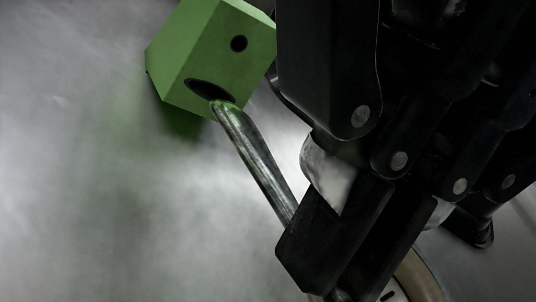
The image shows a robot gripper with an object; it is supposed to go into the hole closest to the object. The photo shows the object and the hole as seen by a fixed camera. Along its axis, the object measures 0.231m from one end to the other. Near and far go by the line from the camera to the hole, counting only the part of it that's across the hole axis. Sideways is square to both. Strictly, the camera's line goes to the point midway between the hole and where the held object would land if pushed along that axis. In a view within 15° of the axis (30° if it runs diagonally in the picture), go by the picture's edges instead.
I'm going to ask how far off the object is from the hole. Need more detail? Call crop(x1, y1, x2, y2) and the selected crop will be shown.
crop(150, 30, 320, 200)
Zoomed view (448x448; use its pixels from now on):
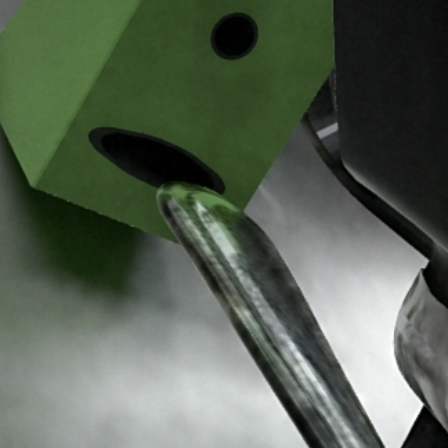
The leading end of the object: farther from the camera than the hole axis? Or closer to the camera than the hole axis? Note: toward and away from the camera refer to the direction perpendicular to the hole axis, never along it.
closer
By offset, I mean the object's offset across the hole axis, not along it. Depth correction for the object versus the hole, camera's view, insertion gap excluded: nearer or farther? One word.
farther
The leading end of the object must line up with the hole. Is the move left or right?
left
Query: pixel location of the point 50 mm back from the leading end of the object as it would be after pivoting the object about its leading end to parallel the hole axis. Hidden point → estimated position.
(312, 361)
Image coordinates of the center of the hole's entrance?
(158, 163)
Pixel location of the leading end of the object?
(198, 191)
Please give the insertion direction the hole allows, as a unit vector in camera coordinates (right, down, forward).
[-0.37, -0.53, 0.77]
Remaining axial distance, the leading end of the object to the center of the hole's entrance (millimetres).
15.9 mm
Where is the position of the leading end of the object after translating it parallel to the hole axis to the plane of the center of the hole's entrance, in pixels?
(169, 148)
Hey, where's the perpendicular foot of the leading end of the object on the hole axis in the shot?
(187, 207)
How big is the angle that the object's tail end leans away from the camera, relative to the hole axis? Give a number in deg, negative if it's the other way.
2
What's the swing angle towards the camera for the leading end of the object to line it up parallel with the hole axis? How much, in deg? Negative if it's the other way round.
-2
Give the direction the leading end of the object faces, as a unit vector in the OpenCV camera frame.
[-0.35, -0.57, 0.74]
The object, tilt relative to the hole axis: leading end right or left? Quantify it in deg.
right, 2 degrees
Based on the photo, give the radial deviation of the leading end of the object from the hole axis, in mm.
3.2 mm
